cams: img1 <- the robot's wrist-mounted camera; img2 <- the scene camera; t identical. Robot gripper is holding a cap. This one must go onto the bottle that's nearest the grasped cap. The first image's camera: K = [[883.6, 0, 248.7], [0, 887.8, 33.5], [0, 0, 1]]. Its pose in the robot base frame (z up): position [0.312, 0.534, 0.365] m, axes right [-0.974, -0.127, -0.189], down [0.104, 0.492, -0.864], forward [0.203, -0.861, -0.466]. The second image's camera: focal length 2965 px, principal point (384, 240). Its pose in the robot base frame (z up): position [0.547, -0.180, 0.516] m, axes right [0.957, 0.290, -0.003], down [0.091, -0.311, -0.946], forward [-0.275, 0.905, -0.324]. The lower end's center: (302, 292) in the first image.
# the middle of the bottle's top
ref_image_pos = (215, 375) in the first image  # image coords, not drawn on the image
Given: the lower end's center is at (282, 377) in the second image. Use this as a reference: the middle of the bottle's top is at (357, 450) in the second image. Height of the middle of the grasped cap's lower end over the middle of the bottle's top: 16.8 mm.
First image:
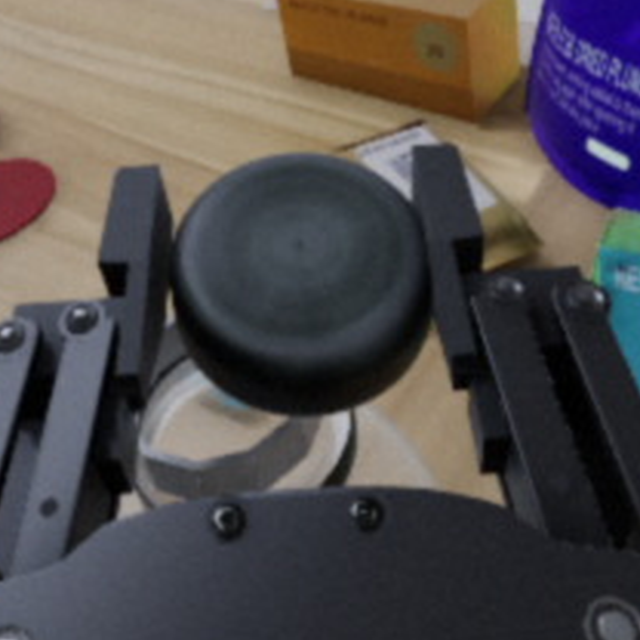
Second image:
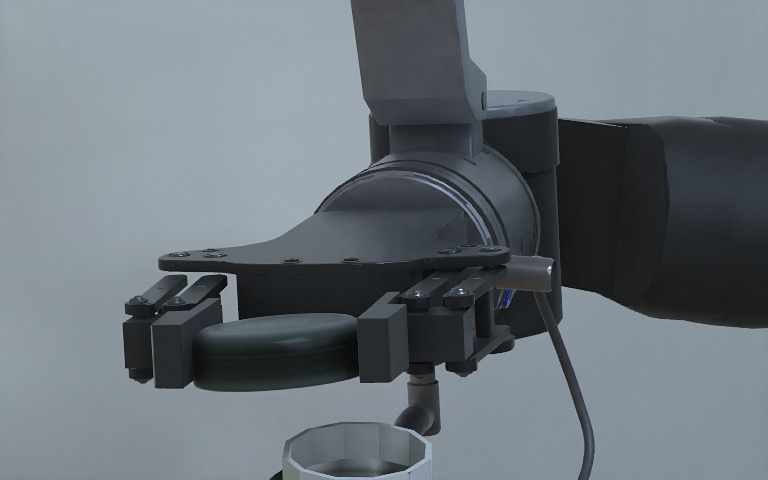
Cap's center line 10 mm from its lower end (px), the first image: (300, 255)
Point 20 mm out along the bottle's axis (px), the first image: (189, 290)
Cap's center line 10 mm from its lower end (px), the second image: (278, 335)
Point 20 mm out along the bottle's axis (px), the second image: (357, 370)
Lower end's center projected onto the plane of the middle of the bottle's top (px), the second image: (283, 444)
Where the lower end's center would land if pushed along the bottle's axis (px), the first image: (318, 364)
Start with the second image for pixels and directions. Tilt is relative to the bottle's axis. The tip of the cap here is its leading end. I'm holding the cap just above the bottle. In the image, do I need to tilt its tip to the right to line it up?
No
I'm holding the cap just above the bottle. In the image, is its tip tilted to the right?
Yes
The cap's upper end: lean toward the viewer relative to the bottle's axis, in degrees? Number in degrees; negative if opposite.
-14
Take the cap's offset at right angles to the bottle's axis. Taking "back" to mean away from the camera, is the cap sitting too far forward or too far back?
too far back
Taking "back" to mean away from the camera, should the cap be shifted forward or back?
forward
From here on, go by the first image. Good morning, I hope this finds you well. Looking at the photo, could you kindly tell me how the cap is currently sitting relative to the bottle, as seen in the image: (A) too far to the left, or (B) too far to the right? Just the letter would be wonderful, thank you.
B
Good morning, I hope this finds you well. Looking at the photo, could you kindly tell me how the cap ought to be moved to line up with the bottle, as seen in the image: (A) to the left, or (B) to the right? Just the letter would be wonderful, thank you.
A
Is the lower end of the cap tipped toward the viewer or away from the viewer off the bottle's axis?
Away
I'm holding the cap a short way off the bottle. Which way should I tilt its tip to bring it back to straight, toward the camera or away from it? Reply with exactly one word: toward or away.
toward
